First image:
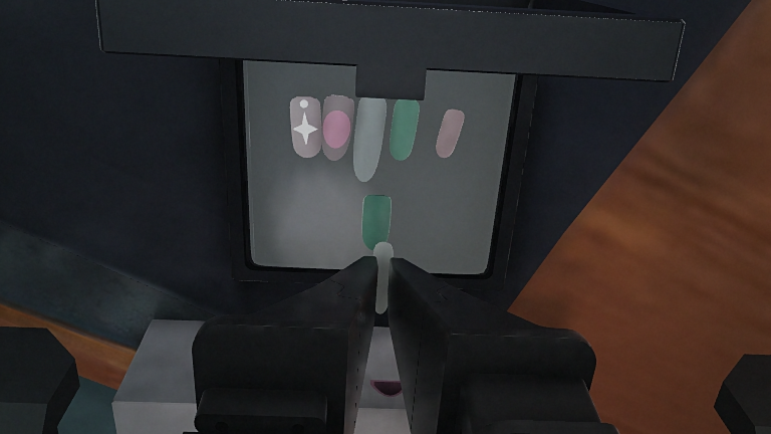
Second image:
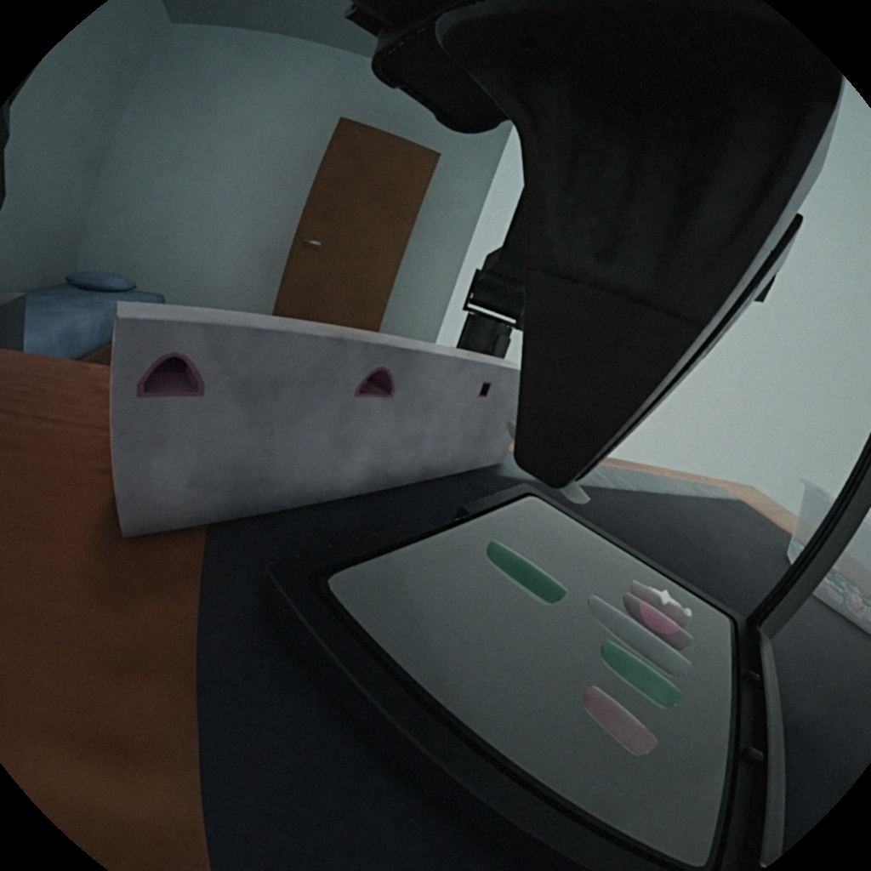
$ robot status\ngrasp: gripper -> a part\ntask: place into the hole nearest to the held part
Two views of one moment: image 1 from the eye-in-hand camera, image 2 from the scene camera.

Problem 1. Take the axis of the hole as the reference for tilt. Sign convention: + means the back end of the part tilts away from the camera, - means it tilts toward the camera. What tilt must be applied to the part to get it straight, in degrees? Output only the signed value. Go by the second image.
-4
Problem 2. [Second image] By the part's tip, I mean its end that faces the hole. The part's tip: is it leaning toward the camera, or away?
toward
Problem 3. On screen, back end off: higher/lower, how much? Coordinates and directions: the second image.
Lower, 15°
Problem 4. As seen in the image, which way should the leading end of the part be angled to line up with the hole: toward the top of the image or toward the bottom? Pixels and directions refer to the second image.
bottom
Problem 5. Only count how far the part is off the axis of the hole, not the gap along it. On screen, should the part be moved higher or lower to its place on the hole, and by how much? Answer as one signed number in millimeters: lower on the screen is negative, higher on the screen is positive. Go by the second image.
-5.7 mm
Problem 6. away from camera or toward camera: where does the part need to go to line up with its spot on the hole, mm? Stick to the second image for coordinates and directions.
toward camera, 3.5 mm
